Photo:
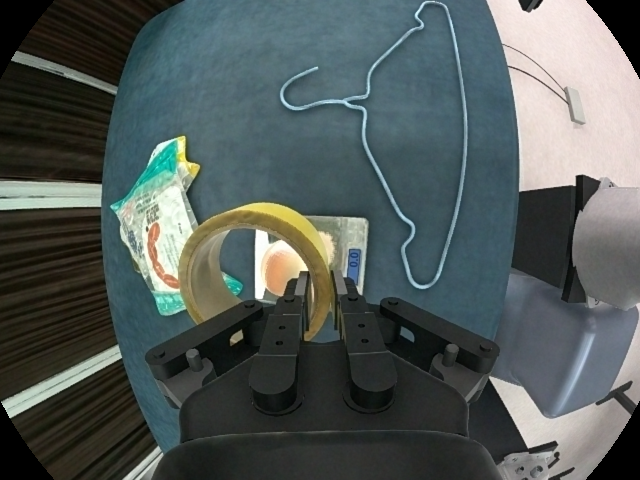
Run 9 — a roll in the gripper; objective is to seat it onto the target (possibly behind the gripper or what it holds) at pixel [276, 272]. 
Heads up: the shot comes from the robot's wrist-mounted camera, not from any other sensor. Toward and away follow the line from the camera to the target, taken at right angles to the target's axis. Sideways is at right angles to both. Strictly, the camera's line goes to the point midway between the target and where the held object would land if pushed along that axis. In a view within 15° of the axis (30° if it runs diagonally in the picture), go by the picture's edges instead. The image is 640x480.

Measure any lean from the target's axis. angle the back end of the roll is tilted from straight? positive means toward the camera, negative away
+7°
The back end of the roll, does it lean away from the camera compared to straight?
No
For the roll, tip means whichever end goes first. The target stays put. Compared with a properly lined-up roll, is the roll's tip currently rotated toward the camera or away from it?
The tip is rotated 7° away from the camera.
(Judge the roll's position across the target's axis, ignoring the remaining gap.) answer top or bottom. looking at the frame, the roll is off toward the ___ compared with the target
top
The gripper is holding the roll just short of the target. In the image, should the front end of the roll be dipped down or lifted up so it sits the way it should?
down
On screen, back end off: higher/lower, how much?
Lower, 12°
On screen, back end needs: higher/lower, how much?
Higher, 12°
